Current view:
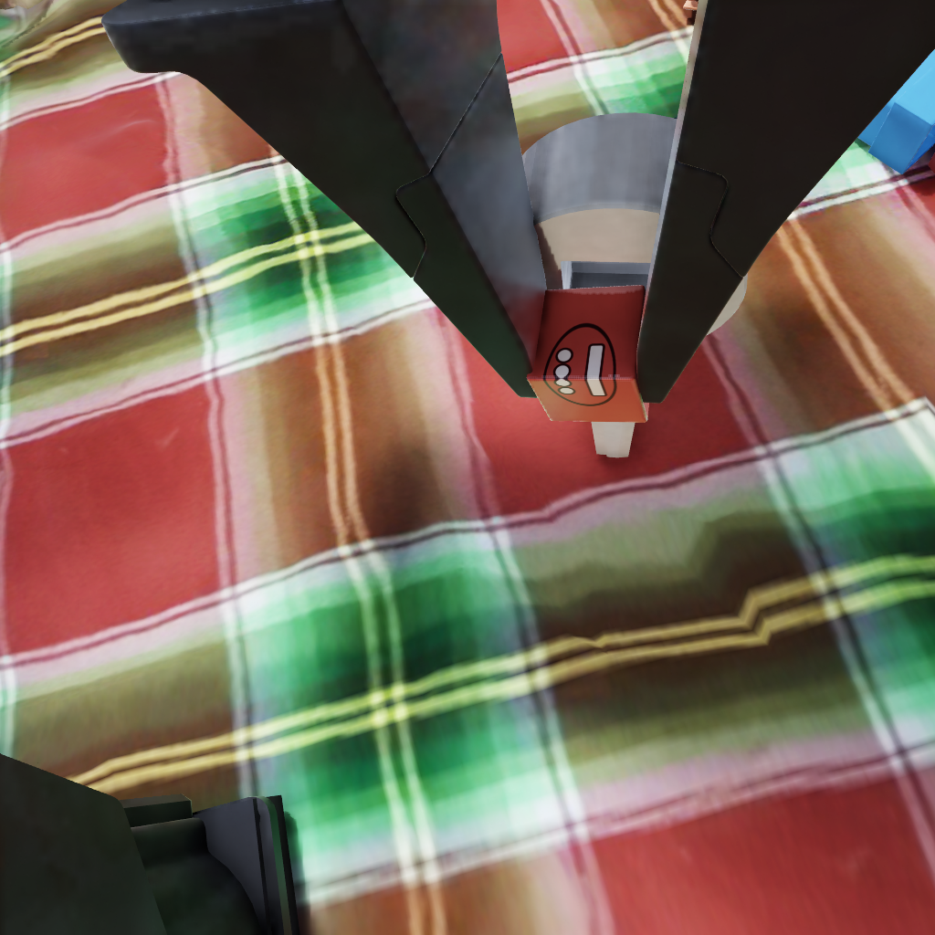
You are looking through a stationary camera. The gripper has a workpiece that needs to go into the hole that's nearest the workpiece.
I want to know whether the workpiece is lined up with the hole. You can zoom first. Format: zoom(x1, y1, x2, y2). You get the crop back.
zoom(520, 220, 770, 470)
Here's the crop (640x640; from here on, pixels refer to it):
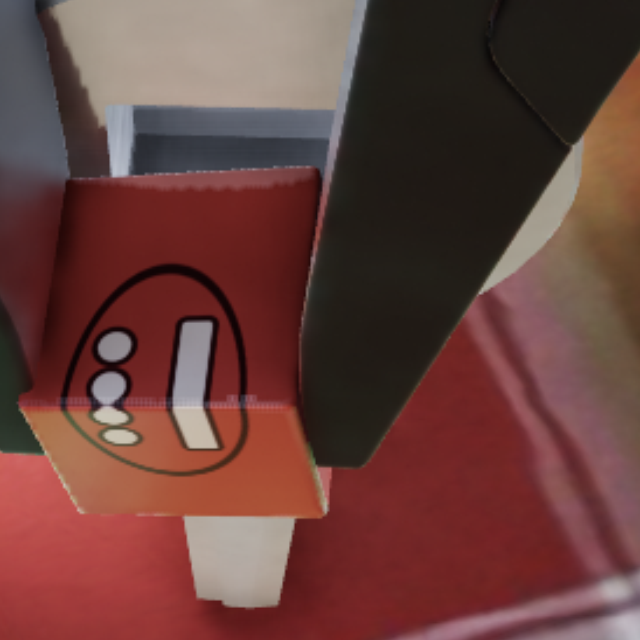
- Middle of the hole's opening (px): (241, 184)
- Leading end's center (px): (205, 239)
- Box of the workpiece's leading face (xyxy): [52, 161, 349, 305]
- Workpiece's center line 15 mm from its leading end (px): (181, 434)
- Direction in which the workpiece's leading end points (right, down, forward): [0.17, -0.93, 0.32]
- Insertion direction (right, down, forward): [0.16, -0.93, 0.33]
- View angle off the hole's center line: 56 degrees
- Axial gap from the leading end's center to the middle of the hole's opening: 0.006 m
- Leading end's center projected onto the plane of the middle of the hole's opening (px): (213, 170)
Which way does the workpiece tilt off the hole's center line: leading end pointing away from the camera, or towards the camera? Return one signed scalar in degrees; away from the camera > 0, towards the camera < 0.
-1
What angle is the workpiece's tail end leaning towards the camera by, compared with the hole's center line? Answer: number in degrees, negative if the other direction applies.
-1
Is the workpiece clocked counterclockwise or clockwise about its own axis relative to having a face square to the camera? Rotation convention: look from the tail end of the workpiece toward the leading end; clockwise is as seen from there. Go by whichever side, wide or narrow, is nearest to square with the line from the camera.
Counterclockwise
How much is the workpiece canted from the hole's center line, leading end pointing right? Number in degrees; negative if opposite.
0
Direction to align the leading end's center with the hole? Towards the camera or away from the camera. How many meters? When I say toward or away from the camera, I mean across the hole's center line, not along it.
Away, 0.002 m
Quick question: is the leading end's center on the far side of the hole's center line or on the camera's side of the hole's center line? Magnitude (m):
Camera's side, 0.002 m
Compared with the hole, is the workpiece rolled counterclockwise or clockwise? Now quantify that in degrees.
Counterclockwise, 9 degrees
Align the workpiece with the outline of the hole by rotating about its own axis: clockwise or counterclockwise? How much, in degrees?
Clockwise, 9 degrees
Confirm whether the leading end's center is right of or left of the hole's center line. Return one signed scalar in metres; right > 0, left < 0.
-0.002
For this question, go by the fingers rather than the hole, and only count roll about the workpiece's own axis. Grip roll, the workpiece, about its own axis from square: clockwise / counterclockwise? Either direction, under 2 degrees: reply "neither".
Counterclockwise
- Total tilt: 1 degree
